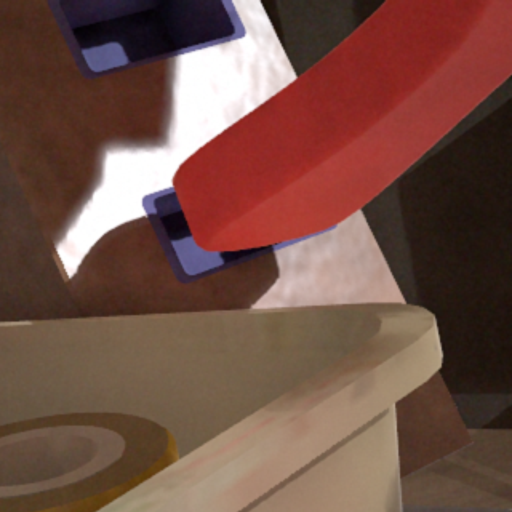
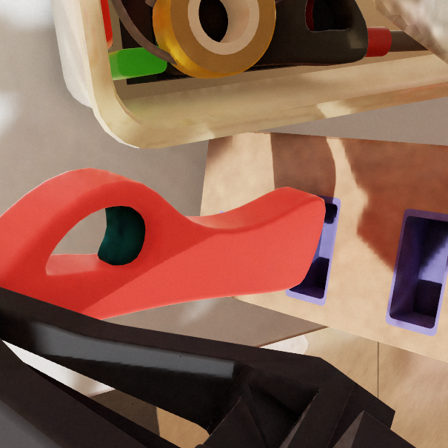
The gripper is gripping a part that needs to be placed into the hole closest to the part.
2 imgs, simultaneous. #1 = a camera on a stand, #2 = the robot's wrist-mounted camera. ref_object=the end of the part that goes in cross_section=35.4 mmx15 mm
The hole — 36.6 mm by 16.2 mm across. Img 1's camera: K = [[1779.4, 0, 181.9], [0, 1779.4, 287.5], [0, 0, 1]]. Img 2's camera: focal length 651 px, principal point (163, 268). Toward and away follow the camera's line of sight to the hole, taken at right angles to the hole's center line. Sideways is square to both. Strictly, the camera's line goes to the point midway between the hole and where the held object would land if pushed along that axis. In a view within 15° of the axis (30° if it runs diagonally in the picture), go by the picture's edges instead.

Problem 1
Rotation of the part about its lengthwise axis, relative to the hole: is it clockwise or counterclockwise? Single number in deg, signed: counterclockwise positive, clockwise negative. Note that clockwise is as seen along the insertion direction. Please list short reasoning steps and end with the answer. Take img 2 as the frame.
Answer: Across its leading end, its midline runs from (294, 262) to (310, 210)
Matched to the hole, that would run from (298, 263) to (306, 209)
So it's rolled about 8° clockwise
Answer: -8
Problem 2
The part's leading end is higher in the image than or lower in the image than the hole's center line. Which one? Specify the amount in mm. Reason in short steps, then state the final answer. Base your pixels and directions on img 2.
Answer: Leading end at (302, 236), hole at (312, 248)
Gap along the axis ≈ 6.0 mm
Pushed straight in, it lands at (310, 236)
Its miss has a component of 12.7 px up in the image
Scale that way ≈ 2.6 px/mm
Offset = 12.7 / 2.6 = 4.9 mm
Answer: Higher, 4.9 mm
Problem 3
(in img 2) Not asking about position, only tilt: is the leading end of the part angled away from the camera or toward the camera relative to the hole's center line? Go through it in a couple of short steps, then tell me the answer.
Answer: Leading end at (302, 236)
50 mm back along its center line: (229, 241)
If it were straight, that would be at (218, 240)
The difference has a component of 10.6 px toward the camera
At about 2.43 px/mm, that's 10.6 / 2.43 = 4.4 mm
Its rear end leans asin(4.4 / 50) = 5° that way, so its leading end points away from the camera
Answer: Away
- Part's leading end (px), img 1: (243, 213)
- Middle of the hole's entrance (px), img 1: (242, 212)
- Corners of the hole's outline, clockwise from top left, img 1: (151, 199), (294, 151), (329, 225), (187, 277)
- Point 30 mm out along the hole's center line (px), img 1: (329, 151)
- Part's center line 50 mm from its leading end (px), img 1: (385, 81)
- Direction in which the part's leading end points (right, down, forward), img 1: [-0.44, 0.40, 0.80]
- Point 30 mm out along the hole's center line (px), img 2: (266, 252)
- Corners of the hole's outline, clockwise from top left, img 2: (301, 198), (338, 204), (323, 299), (287, 290)
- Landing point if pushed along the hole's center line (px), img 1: (227, 225)
